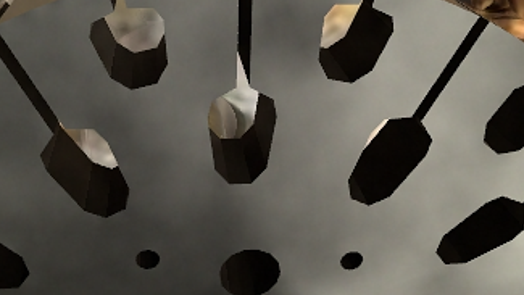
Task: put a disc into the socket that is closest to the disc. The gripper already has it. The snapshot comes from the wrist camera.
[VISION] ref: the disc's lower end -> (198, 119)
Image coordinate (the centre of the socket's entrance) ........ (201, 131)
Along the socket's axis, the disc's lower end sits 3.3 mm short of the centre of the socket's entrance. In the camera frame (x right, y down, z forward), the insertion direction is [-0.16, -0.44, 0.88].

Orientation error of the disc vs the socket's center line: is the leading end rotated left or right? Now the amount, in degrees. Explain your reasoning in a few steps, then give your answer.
Leading end at (198, 119)
50 mm back along its center line: (213, 227)
If it were straight, that would be at (230, 222)
The difference has a component of 18.4 px left
At about 4.83 px/mm, that's 18.4 / 4.83 = 3.8 mm
Its rear end leans asin(3.8 / 50) = 4° that way, so its leading end points right
So: 4° right
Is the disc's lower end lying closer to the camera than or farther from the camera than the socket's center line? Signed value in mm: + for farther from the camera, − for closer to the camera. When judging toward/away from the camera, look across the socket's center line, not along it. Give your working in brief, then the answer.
Leading end at (198, 119), socket at (201, 131)
Gap along the axis ≈ 3.3 mm
Pushed straight in, it lands at (196, 114)
Its miss has a component of 17.5 px closer to the camera
Scale that way ≈ 3.13 px/mm
Offset = 17.5 / 3.13 = 5.6 mm
So: -5.6
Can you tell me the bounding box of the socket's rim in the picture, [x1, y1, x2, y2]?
[157, 91, 243, 170]
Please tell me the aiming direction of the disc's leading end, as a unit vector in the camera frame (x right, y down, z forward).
[-0.09, -0.46, 0.88]
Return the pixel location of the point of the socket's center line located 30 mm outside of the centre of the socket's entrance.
(218, 186)
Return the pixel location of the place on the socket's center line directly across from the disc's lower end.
(202, 137)
